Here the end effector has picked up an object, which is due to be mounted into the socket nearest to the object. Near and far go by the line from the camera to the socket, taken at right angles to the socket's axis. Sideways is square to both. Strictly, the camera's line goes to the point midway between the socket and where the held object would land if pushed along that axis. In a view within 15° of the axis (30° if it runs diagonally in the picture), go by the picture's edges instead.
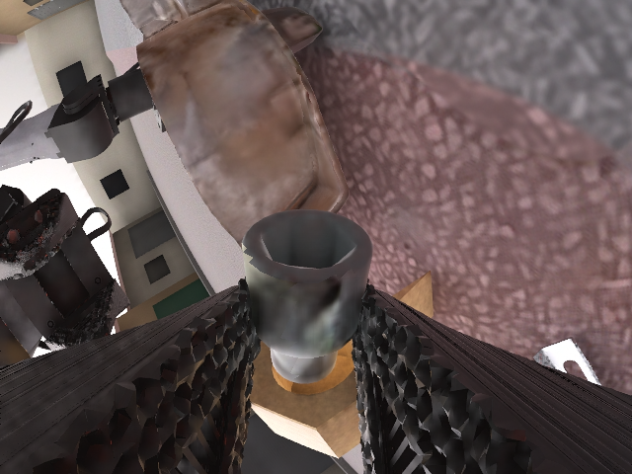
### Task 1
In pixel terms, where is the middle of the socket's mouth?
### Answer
[314, 356]
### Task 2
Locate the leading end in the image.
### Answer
[303, 357]
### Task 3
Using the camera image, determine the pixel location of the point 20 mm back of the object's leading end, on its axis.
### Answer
[305, 313]
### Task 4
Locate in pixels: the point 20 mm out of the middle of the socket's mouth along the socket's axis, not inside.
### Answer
[295, 317]
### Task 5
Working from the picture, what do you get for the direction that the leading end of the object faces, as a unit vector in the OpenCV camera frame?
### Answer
[-0.05, 0.85, 0.53]
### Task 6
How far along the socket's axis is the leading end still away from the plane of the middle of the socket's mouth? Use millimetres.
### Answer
11.0 mm
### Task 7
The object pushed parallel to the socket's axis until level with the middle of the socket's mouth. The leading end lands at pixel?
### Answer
[314, 377]
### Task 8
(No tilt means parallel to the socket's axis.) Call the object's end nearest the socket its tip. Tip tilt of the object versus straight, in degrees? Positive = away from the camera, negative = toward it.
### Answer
+12°
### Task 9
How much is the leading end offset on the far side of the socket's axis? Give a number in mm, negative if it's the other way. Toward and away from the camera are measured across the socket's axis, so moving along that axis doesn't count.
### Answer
-8.5
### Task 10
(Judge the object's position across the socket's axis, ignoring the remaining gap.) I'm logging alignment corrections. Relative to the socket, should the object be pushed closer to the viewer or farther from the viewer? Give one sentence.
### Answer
It should be pushed farther from the viewer.
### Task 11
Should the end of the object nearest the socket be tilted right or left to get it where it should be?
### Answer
right
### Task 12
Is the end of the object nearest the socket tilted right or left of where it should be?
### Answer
left
